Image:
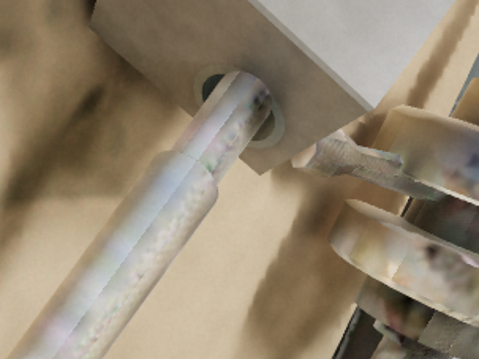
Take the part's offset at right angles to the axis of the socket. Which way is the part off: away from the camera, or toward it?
toward

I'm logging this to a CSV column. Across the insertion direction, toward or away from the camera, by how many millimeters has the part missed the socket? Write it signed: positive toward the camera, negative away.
7.0
